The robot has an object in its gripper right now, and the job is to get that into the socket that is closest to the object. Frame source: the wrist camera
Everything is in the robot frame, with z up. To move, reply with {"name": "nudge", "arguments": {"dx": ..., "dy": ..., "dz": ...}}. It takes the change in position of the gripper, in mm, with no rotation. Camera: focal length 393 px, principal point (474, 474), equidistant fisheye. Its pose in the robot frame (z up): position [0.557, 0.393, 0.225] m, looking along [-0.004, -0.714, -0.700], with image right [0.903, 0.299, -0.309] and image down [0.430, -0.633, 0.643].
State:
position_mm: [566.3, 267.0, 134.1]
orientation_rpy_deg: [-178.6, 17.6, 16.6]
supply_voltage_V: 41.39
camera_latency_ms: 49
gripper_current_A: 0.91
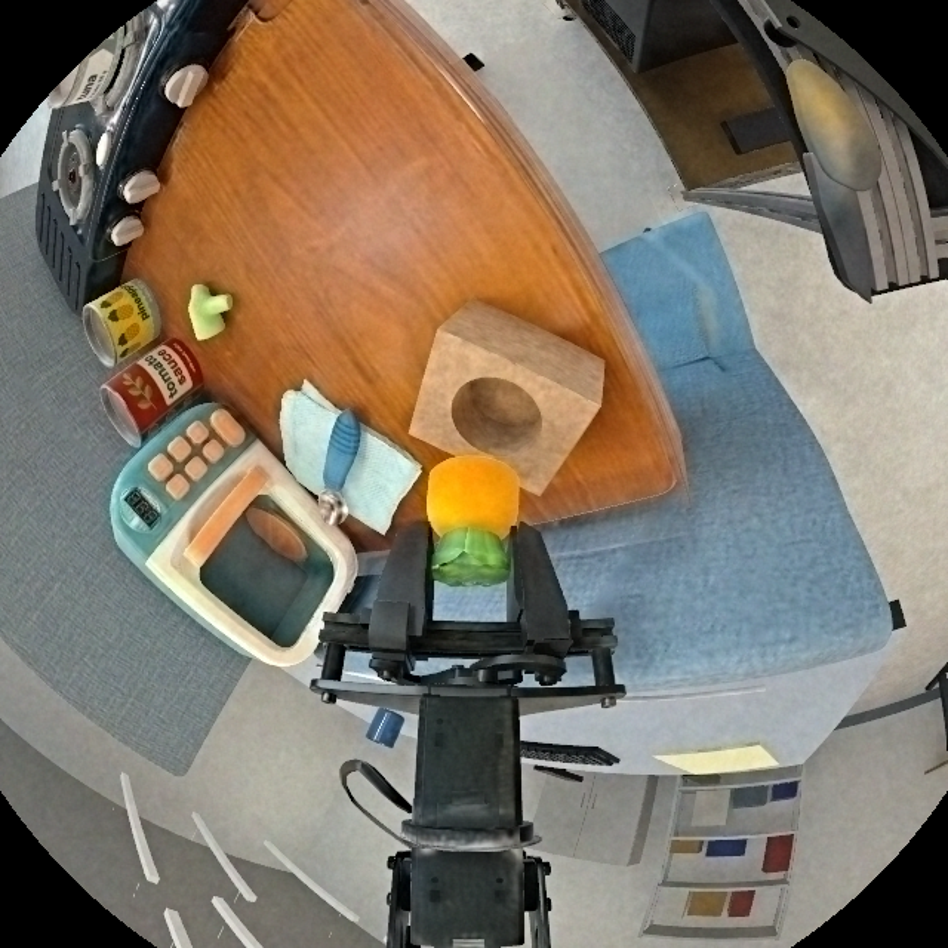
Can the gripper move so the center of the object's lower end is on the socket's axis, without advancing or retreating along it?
{"name": "nudge", "arguments": {"dx": -2.6, "dy": 12.5, "dz": 0.0}}
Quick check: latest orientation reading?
[-178.6, 17.6, 16.6]
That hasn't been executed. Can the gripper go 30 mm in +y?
{"name": "nudge", "arguments": {"dx": 0.0, "dy": 30.0, "dz": 0.0}}
